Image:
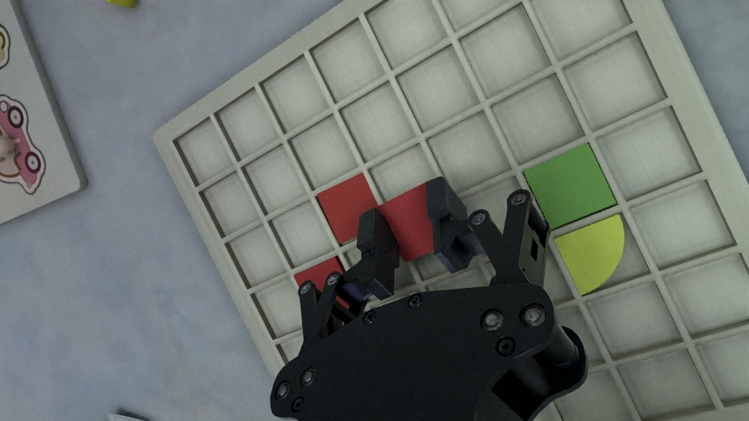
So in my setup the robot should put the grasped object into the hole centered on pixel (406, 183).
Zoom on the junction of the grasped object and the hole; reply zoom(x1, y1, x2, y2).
zoom(300, 70, 550, 320)
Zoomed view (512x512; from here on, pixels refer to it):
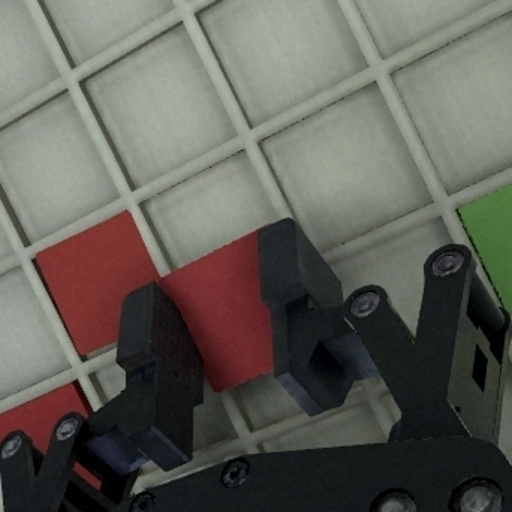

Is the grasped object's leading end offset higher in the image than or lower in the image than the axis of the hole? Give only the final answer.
Lower

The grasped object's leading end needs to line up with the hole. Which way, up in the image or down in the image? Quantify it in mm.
Up, 13 mm

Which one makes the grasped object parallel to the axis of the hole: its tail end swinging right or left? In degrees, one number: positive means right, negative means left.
+3

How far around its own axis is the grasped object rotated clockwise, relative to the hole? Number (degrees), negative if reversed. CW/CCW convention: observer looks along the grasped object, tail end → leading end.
-1

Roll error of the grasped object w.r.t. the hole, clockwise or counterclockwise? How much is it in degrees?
Counterclockwise, 1°

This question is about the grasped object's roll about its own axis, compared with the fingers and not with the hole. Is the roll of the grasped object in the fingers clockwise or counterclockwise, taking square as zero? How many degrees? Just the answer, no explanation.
Counterclockwise, 1°
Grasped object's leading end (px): [245, 308]
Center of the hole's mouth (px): [217, 233]
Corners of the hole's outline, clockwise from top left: [136, 203], [245, 147], [301, 263], [191, 314]
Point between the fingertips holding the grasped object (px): [228, 293]
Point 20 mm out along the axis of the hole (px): [192, 246]
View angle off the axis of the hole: 16°
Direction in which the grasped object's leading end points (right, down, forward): [0.37, -0.22, 0.91]
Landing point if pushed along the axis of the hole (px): [260, 294]
